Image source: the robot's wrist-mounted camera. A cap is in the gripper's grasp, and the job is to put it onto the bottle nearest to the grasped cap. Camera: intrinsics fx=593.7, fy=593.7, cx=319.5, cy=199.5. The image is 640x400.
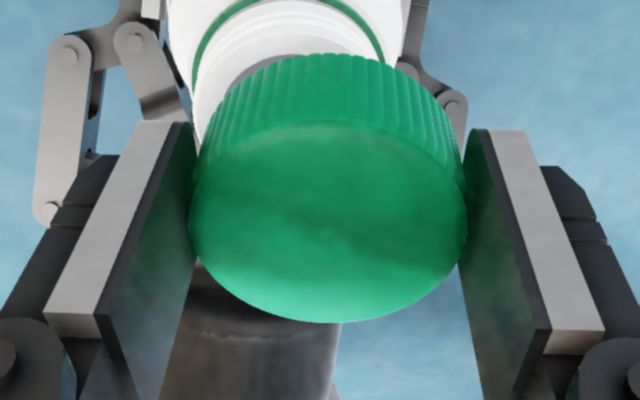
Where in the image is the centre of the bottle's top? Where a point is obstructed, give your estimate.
[292, 124]
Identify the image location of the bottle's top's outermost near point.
[281, 29]
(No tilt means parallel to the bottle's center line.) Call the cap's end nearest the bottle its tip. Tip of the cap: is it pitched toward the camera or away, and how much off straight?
Toward, 3°
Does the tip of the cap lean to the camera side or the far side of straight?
It leans to the camera side, by 3°.
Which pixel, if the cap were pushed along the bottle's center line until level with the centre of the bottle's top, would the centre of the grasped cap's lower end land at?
[324, 136]
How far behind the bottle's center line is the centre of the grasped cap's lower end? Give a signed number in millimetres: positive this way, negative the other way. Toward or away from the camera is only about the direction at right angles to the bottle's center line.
3.1
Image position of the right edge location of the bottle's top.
[390, 114]
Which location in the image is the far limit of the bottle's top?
[302, 201]
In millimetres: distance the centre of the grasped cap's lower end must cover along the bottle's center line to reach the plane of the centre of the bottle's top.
10.1 mm
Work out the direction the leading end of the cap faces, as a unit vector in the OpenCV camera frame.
[0.03, -0.65, 0.76]
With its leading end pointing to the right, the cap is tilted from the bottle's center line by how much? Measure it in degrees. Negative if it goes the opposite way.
6
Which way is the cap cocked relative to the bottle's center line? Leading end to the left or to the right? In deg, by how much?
6 degrees right
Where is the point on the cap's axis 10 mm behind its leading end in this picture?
[328, 207]
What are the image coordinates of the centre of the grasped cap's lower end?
[329, 167]
